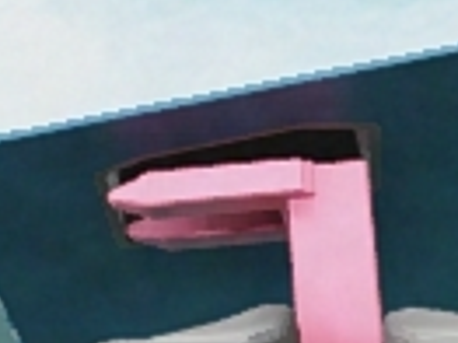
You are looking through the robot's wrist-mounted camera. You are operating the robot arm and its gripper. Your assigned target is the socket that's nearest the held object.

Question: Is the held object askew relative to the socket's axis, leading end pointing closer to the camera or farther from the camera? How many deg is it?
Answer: 12° closer
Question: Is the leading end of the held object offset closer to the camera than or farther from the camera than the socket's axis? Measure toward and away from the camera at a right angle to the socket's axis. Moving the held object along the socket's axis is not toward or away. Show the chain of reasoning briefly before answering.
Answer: Leading end at [243, 190], socket at [243, 184]
Gap along the axis ≈ 4.1 mm
Pushed straight in, it lands at [236, 156]
Its miss has a component of 28.9 px closer to the camera
Scale that way ≈ 5.44 px/mm
Offset = 28.9 / 5.44 = 5.3 mm
Answer: Closer
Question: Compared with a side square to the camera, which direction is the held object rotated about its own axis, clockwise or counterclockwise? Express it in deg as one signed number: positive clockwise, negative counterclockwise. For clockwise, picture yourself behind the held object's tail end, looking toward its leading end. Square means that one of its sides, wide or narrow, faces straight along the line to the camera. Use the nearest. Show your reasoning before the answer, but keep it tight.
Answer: Across its leading end, its midline runs from [119, 201] to [367, 178]
Square to the camera, that would run from [118, 197] to [367, 183]
So it's rolled about 5° counterclockwise
Answer: -5
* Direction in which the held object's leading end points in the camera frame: [-0.06, -0.91, 0.41]
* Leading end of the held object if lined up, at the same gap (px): [250, 217]
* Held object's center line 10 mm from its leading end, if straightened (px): [260, 275]
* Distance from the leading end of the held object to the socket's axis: 5.3 mm
